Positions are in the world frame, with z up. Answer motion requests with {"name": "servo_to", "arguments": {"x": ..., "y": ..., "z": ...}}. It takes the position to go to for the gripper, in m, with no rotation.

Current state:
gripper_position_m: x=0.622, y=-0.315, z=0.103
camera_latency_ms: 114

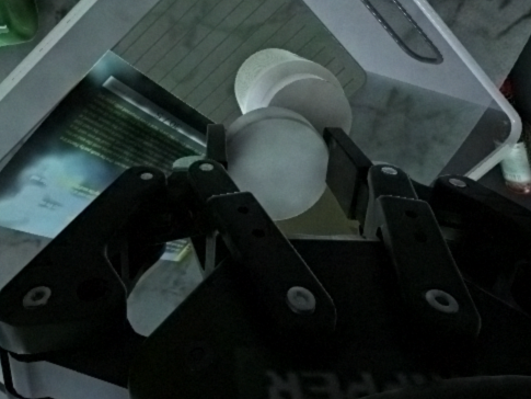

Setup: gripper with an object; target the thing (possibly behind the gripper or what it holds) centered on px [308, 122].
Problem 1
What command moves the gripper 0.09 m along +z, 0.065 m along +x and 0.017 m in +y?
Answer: {"name": "servo_to", "arguments": {"x": 0.687, "y": -0.298, "z": 0.193}}
